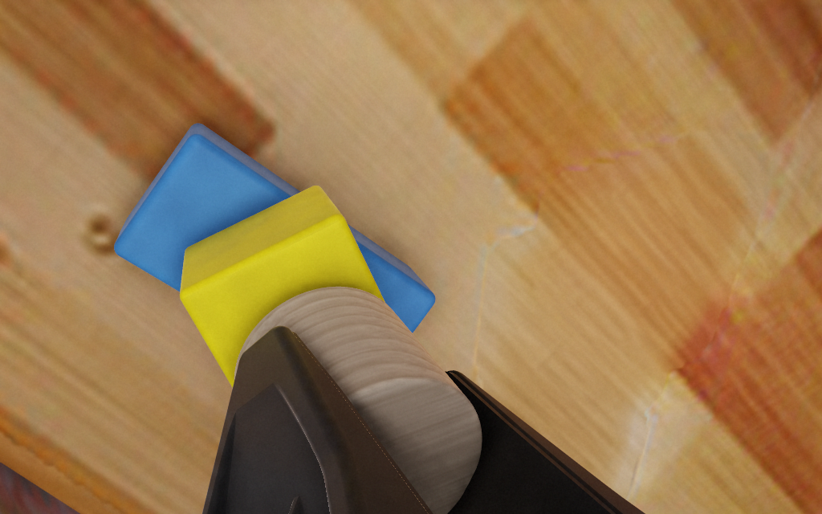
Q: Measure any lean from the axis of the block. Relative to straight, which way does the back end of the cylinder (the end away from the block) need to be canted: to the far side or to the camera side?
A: Camera side

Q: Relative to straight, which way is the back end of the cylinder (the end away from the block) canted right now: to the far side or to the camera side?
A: Far side

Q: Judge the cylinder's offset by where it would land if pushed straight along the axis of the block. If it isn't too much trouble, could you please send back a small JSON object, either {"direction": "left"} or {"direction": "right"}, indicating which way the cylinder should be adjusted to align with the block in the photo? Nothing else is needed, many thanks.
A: {"direction": "left"}

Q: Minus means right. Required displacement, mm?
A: 1.4 mm

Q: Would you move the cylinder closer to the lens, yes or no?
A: Yes

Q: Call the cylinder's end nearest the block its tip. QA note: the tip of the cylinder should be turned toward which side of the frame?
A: Right

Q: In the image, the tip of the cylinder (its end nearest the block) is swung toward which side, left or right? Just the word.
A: left

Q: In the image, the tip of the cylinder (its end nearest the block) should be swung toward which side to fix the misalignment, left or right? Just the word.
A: right
